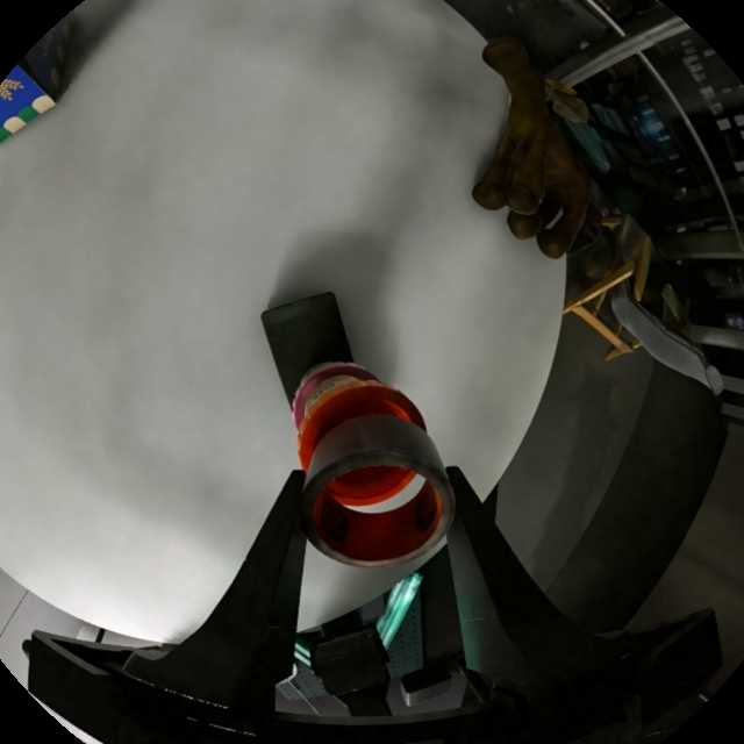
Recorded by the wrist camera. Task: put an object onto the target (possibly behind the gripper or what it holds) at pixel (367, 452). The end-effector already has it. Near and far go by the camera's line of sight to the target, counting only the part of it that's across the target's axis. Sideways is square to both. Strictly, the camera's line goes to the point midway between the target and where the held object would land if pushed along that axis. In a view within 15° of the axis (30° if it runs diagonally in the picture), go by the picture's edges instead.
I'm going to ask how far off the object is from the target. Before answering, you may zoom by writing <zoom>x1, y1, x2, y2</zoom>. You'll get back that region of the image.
<zoom>220, 360, 470, 610</zoom>
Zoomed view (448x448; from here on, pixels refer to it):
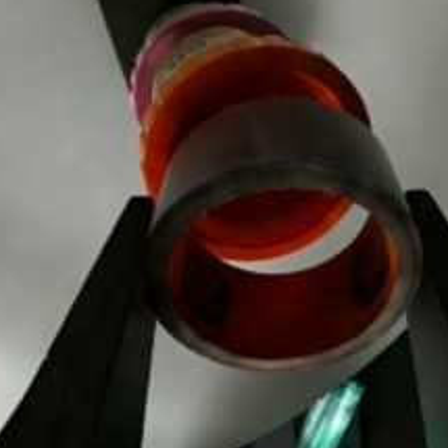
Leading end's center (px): [279, 201]
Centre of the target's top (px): [265, 164]
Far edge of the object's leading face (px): [328, 277]
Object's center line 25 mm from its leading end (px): [285, 282]
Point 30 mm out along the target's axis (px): [314, 237]
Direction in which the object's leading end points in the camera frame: [-0.03, -0.26, 0.97]
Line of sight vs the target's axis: 29 deg
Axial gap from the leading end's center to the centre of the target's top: 0.73 cm
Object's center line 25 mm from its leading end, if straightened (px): [323, 269]
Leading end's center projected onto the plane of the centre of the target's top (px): [269, 185]

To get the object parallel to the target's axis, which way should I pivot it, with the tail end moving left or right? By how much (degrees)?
Right, 15 deg

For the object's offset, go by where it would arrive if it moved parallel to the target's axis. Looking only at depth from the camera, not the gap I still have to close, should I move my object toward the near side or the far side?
Toward the near side.

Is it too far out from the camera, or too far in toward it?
Too far out from the camera, 4.9 mm.

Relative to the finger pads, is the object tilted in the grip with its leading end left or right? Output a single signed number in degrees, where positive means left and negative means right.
0
